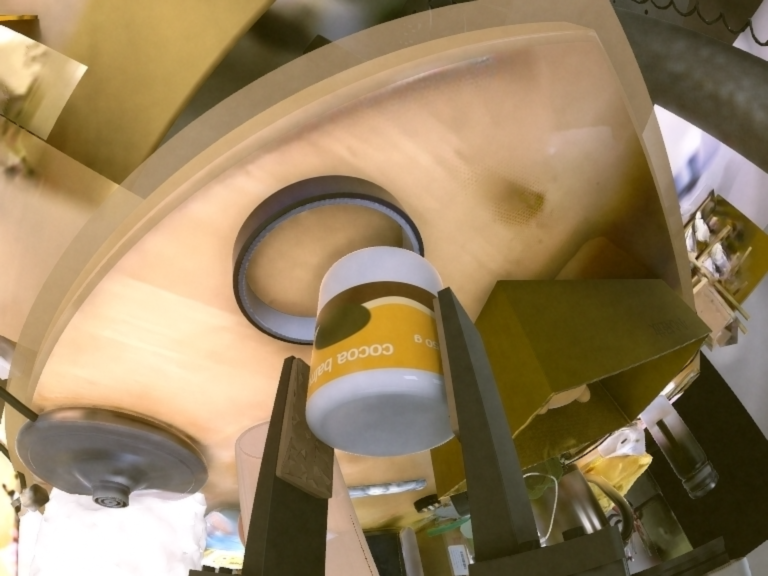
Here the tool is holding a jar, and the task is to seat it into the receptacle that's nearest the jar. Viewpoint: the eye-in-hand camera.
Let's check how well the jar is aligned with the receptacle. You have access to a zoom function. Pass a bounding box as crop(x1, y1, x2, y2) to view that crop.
crop(120, 90, 580, 550)
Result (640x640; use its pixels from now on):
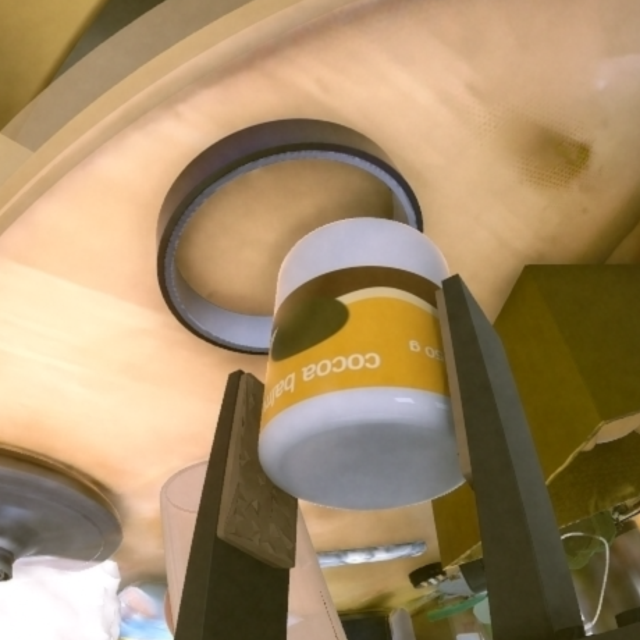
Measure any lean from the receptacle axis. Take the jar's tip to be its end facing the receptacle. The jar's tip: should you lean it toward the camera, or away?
toward
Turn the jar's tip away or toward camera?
toward
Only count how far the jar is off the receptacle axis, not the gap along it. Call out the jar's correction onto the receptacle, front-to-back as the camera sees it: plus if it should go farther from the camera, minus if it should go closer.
-10 mm
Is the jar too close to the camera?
No.
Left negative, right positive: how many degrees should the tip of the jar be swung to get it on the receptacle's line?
-15°
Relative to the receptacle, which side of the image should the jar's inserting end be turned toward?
Left
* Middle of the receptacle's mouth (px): (295, 266)
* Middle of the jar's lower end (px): (363, 284)
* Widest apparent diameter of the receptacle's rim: 241 px
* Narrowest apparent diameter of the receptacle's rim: 181 px
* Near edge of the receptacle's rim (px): (253, 169)
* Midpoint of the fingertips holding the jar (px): (360, 362)
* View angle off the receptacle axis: 43°
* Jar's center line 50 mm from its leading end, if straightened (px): (428, 425)
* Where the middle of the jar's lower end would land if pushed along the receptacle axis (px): (356, 267)
